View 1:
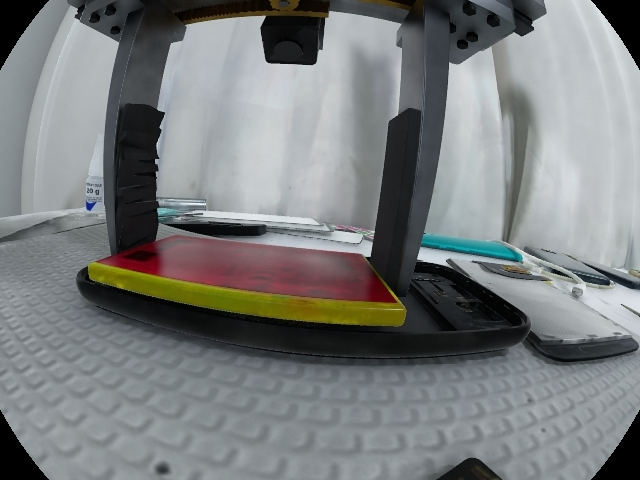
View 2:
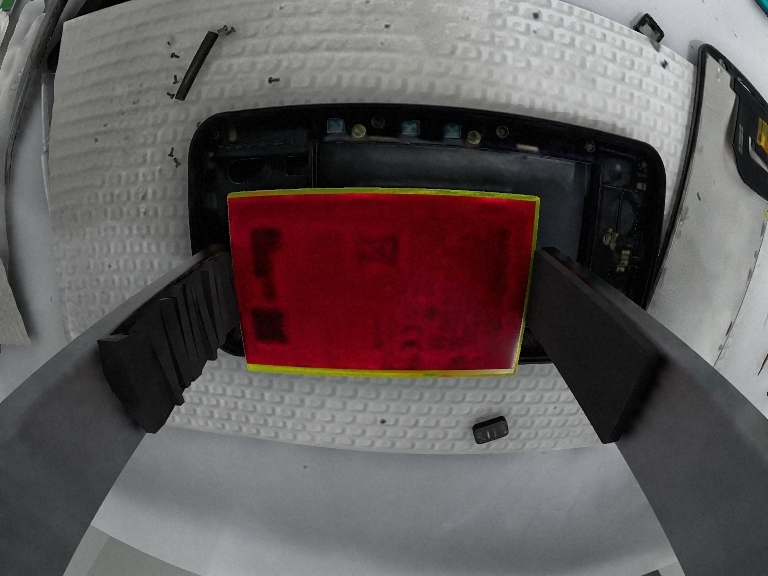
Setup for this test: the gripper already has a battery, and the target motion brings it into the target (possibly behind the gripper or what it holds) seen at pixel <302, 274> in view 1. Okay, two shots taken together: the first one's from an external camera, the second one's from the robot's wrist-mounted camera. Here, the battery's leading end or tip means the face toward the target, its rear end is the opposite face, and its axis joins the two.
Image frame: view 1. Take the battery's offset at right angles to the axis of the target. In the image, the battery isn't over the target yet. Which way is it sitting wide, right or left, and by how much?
Left, 17.6 mm
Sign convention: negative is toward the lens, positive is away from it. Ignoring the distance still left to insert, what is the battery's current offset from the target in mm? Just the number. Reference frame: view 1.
-8.3
